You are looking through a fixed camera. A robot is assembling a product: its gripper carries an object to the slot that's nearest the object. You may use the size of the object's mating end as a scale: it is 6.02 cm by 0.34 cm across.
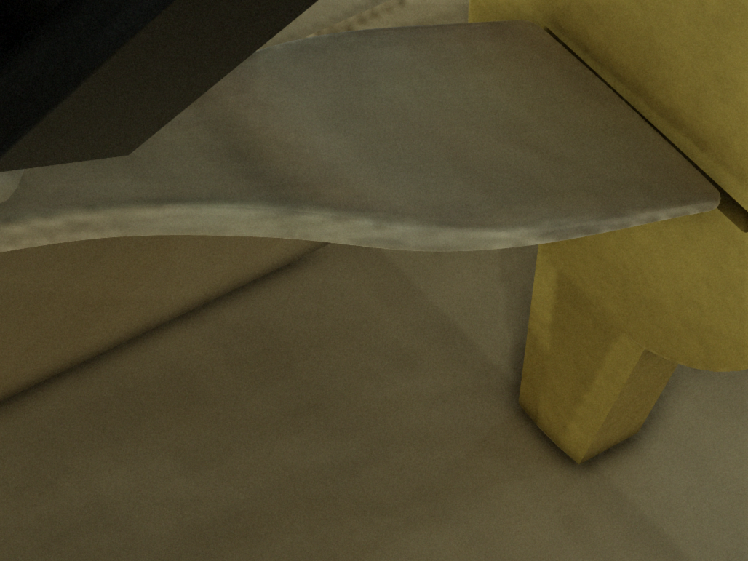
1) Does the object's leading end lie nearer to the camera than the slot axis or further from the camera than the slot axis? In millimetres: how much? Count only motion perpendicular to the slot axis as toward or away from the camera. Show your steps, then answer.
Leading end at [628, 110], slot at [642, 126]
Gap along the axis ≈ 6.3 mm
Pushed straight in, it lands at [652, 99]
Its miss has a component of 21.3 px nearer to the camera
Scale that way ≈ 3.19 px/mm
Offset = 21.3 / 3.19 = 6.7 mm
=> nearer, 6.7 mm

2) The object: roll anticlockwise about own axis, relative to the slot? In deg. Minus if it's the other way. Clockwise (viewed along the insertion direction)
+3

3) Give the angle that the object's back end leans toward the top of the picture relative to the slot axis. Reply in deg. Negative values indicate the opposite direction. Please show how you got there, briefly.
Leading end at [628, 110]
50 mm back along its center line: [437, 137]
If it were straight, that would be at [428, 205]
The difference has a component of 56.9 px toward the top of the picture
At about 5.53 px/mm, that's 56.9 / 5.53 = 10.3 mm
Its back end leans asin(10.3 / 50) = 12° that way, so its leading end points toward the bottom of the picture
=> +12

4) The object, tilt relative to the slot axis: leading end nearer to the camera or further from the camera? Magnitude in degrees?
further, 11°

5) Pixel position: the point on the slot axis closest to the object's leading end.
[618, 138]

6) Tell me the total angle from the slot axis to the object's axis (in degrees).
16°
